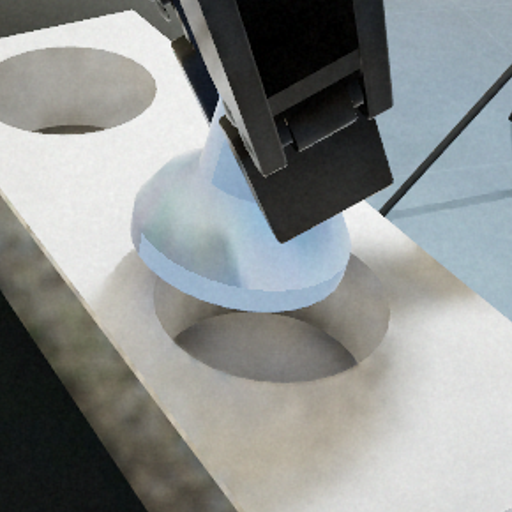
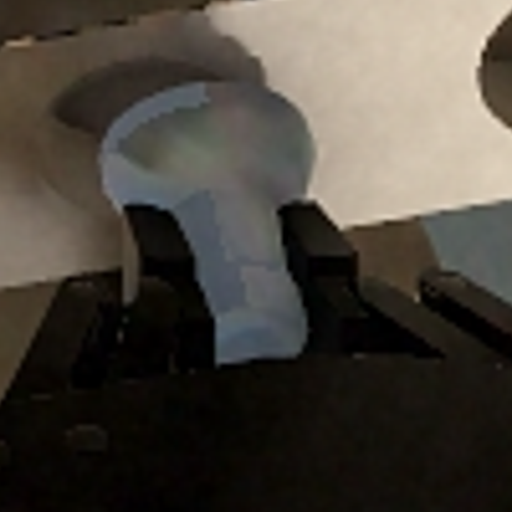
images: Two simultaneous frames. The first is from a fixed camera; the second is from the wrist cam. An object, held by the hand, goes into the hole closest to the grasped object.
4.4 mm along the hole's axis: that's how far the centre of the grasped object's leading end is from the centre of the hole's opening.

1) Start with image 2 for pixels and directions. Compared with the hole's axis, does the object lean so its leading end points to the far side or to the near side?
near side
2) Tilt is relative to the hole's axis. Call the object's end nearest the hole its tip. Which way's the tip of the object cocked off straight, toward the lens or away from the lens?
Toward
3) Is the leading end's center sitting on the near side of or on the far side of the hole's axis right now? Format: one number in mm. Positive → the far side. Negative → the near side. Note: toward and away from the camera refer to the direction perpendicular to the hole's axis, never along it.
0.0
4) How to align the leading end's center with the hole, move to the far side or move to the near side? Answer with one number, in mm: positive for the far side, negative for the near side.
0.0
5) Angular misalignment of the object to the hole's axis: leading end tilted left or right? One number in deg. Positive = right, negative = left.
2
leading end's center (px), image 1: (238, 241)
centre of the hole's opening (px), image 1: (271, 297)
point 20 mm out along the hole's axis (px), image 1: (284, 192)
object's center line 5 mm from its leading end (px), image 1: (244, 216)
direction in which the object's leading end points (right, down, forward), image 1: [-0.17, 0.75, 0.64]
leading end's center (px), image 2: (204, 149)
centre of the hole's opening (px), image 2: (142, 141)
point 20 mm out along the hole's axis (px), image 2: (163, 238)
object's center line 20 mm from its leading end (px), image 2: (230, 262)
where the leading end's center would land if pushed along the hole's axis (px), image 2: (199, 130)
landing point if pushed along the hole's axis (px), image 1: (236, 263)
